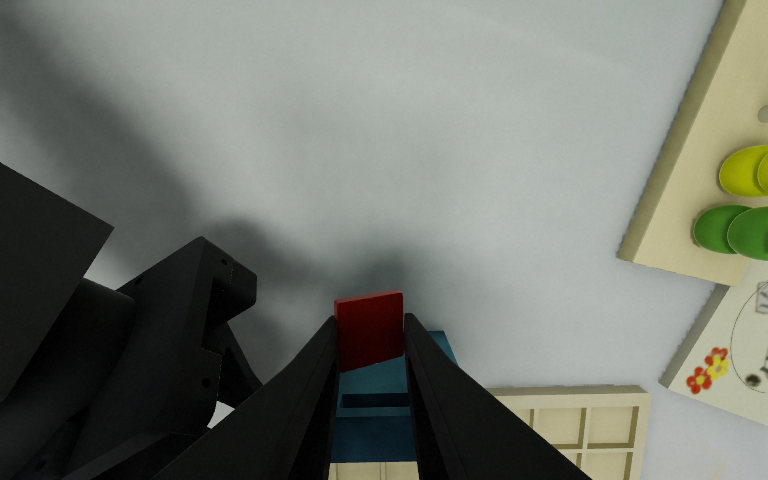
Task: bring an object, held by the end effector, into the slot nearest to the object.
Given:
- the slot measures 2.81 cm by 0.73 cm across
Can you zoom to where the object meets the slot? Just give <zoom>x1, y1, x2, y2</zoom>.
<zoom>280, 240, 460, 420</zoom>
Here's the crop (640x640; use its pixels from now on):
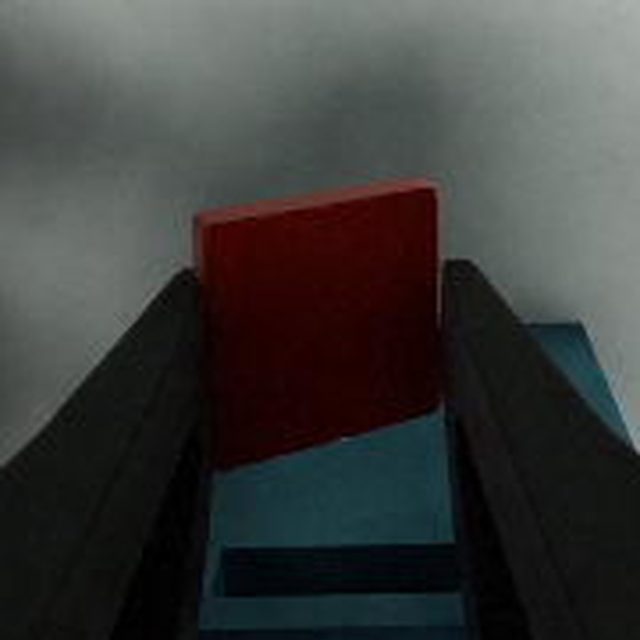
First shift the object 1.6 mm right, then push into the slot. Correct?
Not yet. Roll the object 26° clockwise, as seen from its rear end. Then make that move, and slide it straight in.
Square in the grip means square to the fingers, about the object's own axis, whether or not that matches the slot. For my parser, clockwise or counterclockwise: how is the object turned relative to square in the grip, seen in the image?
counterclockwise
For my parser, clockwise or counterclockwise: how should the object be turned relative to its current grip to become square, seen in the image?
clockwise
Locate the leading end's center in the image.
(325, 433)
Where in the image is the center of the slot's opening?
(346, 569)
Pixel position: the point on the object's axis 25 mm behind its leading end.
(319, 201)
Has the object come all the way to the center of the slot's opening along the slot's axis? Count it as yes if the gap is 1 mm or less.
No
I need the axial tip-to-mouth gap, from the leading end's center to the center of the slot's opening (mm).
16.1 mm
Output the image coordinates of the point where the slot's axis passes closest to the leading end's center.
(341, 431)
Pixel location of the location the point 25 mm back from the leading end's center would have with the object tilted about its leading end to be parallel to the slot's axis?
(316, 204)
